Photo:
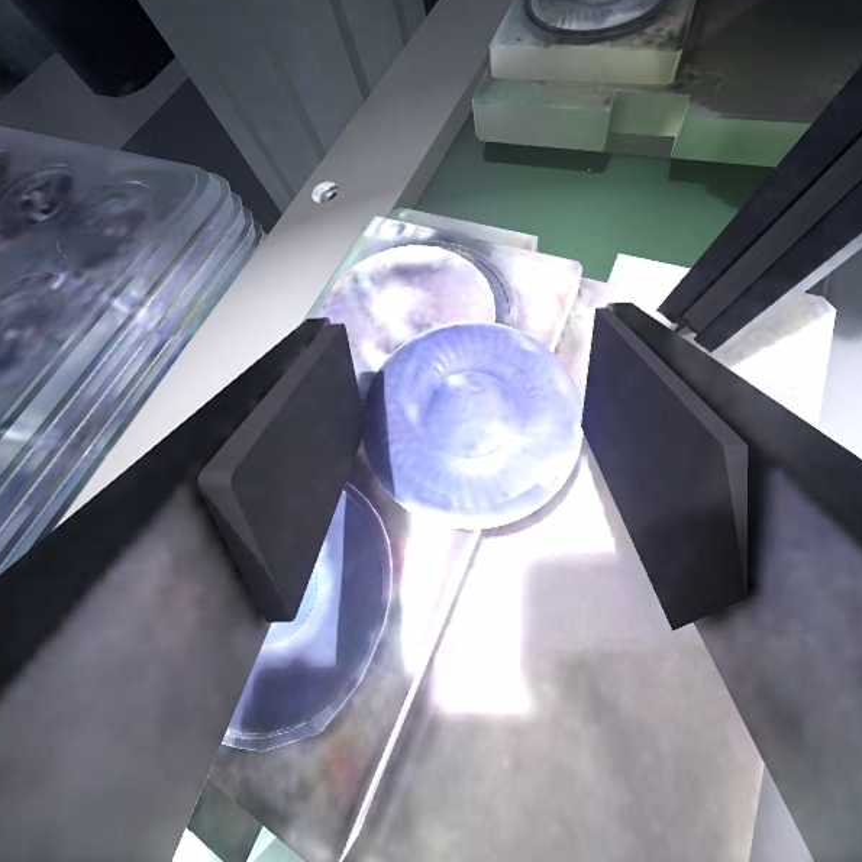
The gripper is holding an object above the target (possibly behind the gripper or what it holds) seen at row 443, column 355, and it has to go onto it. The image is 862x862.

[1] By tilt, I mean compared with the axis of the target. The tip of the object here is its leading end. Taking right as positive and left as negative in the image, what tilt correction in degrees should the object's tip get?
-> 5.3°
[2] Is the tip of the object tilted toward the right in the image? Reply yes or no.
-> no
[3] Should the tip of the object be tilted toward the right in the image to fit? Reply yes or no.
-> yes
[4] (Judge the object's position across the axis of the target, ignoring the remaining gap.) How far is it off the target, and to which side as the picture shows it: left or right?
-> 26 mm to the right
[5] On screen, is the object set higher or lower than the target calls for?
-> higher
